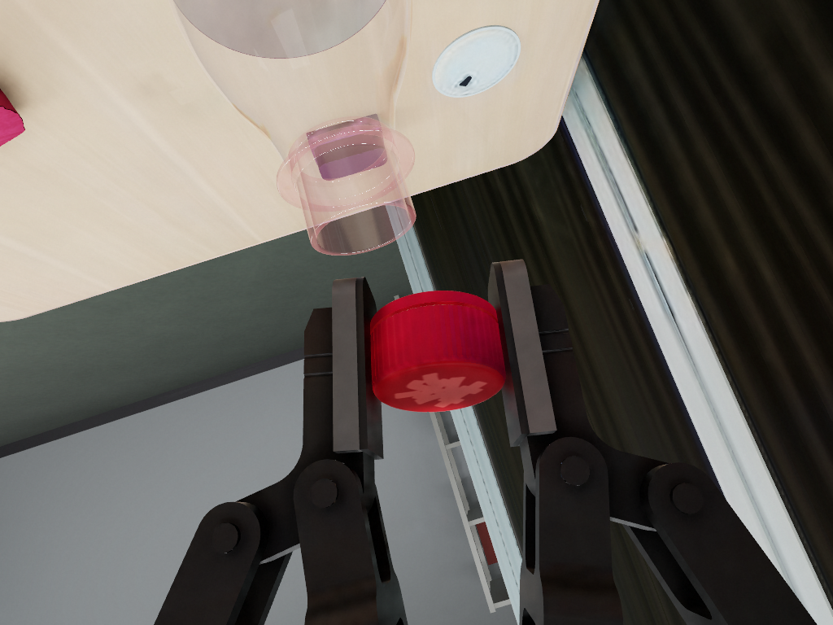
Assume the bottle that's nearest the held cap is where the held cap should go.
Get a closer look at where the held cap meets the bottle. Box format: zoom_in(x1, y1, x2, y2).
zoom_in(270, 130, 560, 420)
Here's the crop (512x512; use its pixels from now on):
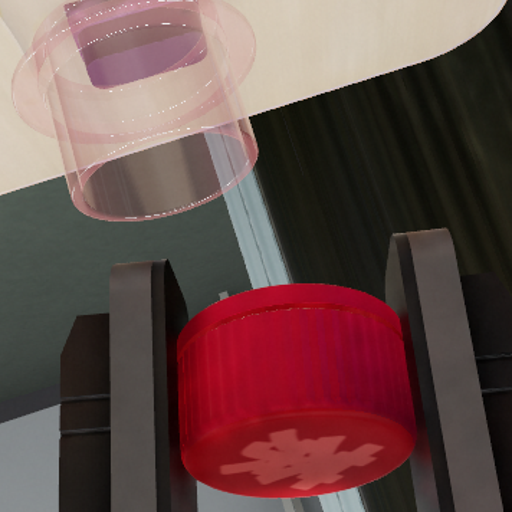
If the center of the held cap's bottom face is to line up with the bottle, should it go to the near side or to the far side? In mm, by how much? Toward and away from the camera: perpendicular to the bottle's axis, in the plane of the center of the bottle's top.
near side, 7.1 mm
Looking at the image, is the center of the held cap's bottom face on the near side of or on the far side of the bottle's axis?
far side
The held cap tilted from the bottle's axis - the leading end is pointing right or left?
right
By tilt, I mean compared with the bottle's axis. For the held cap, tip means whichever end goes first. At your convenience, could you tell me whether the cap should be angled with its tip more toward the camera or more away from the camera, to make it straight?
Toward
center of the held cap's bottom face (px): (289,343)
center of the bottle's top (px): (166,178)
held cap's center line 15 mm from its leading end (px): (299,451)
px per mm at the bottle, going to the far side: 3.3
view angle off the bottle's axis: 65°
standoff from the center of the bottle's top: 24.0 mm
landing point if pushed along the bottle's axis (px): (236,180)
